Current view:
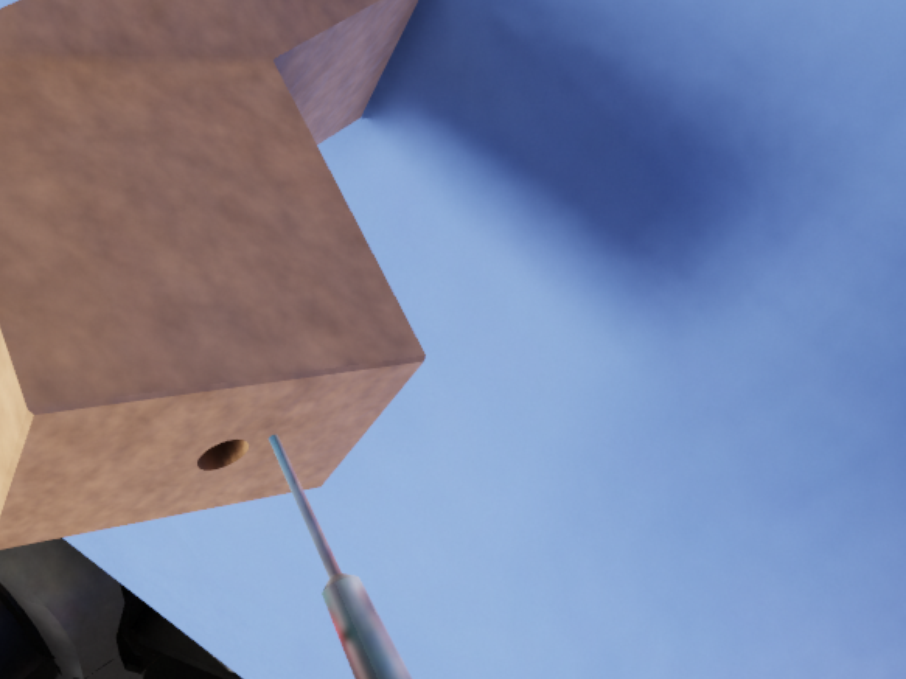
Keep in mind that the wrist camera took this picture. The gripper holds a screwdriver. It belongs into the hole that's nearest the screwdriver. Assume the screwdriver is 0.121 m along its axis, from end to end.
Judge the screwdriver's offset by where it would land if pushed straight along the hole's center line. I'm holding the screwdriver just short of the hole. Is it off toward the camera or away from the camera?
It's off toward the camera.
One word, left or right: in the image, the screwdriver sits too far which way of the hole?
right
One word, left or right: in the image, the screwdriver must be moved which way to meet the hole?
left
